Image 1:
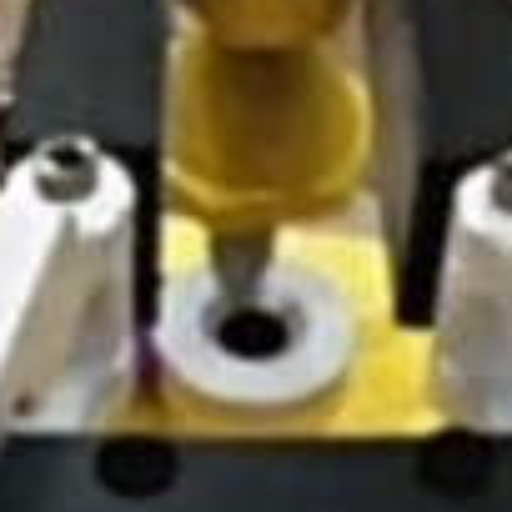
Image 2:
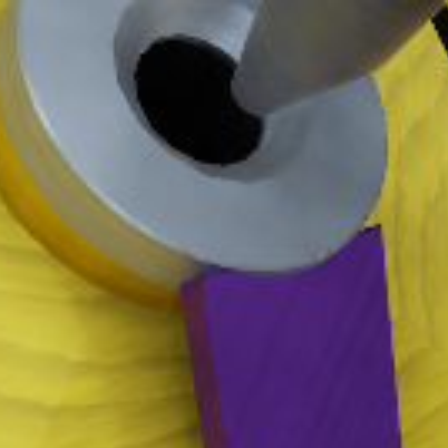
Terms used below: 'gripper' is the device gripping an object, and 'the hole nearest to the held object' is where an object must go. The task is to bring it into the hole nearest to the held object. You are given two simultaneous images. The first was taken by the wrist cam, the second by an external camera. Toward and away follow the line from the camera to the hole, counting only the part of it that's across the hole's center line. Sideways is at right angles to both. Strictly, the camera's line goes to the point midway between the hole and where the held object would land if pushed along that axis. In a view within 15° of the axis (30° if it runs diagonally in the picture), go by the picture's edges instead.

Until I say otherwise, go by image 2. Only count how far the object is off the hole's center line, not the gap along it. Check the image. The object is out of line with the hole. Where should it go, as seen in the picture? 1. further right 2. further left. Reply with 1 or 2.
2

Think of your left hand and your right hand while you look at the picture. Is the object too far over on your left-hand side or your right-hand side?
It's too far over on the right-hand side.

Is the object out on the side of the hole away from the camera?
No

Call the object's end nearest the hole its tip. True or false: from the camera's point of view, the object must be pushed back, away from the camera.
True

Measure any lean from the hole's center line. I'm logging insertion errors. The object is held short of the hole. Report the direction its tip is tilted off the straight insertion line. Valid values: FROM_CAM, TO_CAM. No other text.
TO_CAM

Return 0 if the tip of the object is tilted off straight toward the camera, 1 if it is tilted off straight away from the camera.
0
